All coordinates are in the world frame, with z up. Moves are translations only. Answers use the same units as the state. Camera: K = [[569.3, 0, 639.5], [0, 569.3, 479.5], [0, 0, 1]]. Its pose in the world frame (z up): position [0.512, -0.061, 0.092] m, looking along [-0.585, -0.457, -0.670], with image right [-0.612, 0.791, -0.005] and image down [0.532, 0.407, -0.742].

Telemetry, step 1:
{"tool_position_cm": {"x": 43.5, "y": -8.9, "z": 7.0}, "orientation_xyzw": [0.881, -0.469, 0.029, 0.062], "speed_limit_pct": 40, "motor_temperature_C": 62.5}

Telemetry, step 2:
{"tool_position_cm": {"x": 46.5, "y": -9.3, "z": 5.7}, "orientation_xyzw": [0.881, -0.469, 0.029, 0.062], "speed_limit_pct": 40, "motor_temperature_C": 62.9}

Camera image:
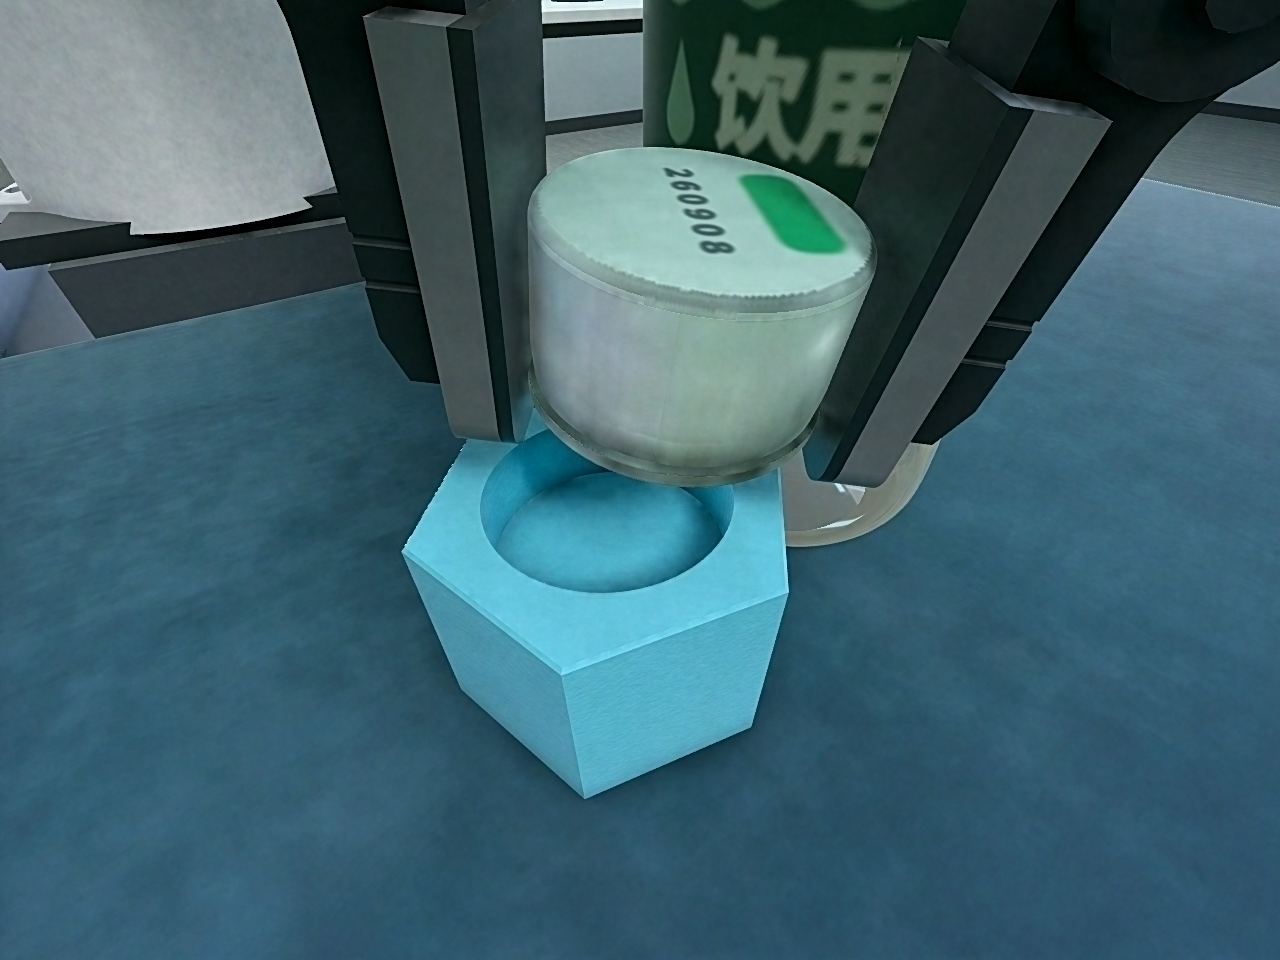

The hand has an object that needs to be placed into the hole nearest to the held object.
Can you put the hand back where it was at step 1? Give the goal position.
{"x": 43.5, "y": -8.9, "z": 7.0}
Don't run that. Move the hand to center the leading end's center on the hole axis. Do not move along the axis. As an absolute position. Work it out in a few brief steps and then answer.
Now at {"x": 46.5, "y": -9.3, "z": 5.7}
Move by {"x": 0.4, "y": -0.8, "z": 0.0}
x: 46.5 + 0.4 = 46.9
y: -9.3 - 0.8 = -10.1
z: 5.7 + 0.0 = 5.7
=> {"x": 46.9, "y": -10.1, "z": 5.7}
